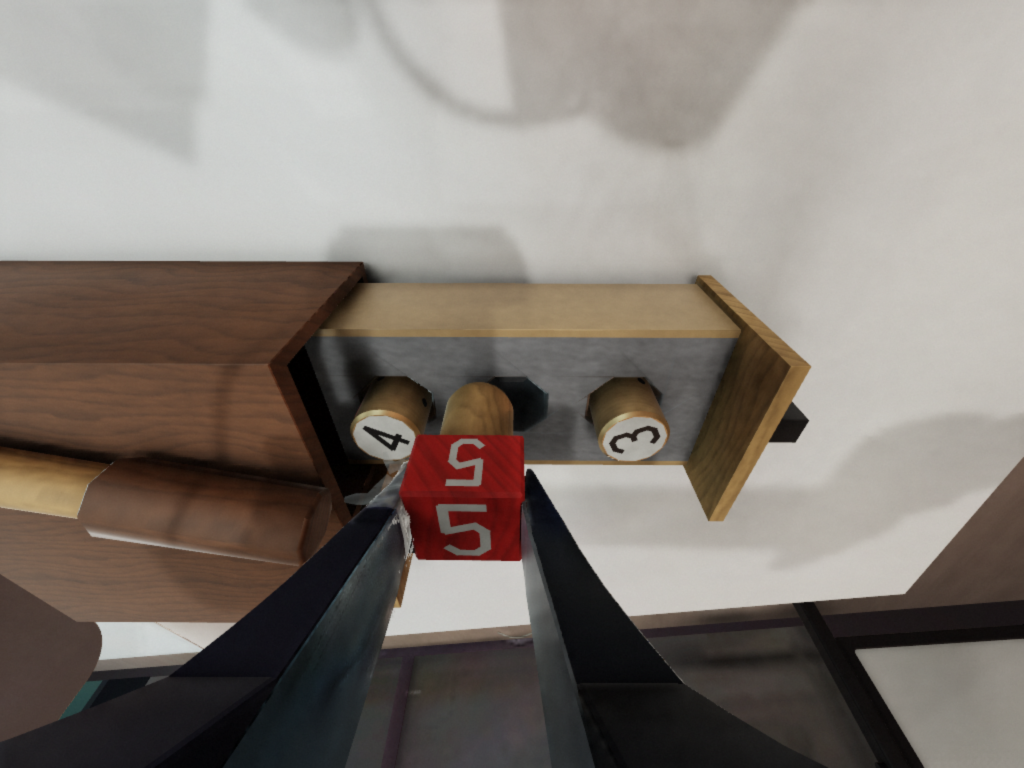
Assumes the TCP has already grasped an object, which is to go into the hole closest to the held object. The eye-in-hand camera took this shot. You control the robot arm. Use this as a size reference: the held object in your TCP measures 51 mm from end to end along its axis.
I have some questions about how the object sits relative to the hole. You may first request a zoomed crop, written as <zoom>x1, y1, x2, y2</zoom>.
<zoom>340, 240, 670, 570</zoom>
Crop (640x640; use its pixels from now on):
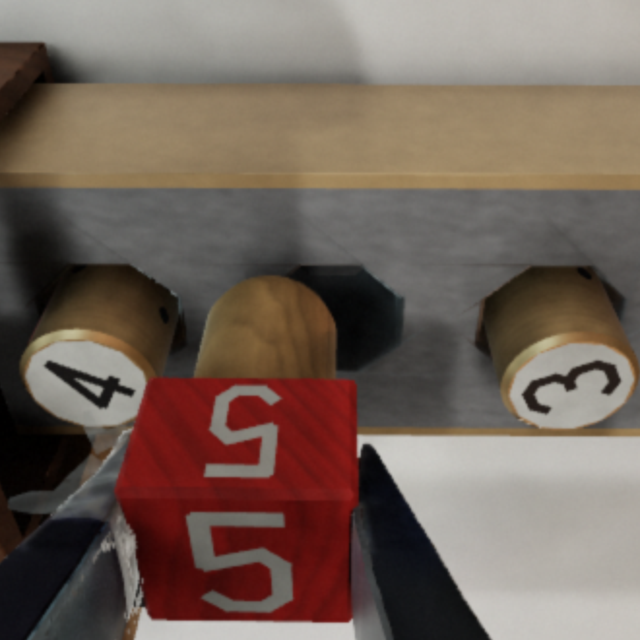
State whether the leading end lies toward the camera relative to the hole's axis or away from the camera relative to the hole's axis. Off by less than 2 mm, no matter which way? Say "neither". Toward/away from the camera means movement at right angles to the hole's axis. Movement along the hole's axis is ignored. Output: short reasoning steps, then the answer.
Leading end at [272, 320], hole at [330, 322]
Gap along the axis ≈ 7.4 mm
Pushed straight in, it lands at [275, 295]
Its miss has a component of 24.0 px toward the camera
Scale that way ≈ 3.89 px/mm
Offset = 24.0 / 3.89 = 6.2 mm
So: toward
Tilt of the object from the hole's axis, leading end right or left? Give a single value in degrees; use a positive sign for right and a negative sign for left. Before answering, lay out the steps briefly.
Leading end at [272, 320]
50 mm back along its center line: [243, 558]
If it were straight, that would be at [246, 560]
The difference has a component of 2.5 px left
At about 7.49 px/mm, that's 2.5 / 7.49 = 0.3 mm
Its tail end leans asin(0.3 / 50) = 0° that way
So: 0
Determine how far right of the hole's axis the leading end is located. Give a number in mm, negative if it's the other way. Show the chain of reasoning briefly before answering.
Leading end at [272, 320], hole at [330, 322]
Gap along the axis ≈ 7.4 mm
Pushed straight in, it lands at [275, 295]
Its miss has a component of 56.9 px left
Scale that way ≈ 5.03 px/mm
Offset = 56.9 / 5.03 = 11.3 mm
So: -11.3
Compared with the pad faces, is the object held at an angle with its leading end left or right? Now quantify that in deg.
1 deg right
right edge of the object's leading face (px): [331, 323]
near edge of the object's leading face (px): [274, 272]
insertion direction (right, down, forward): [0.01, -0.60, 0.80]
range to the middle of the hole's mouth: 14.9 cm
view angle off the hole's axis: 40 deg
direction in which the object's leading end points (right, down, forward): [0.01, -0.59, 0.80]
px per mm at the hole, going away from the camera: 3.8
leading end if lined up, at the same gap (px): [330, 347]
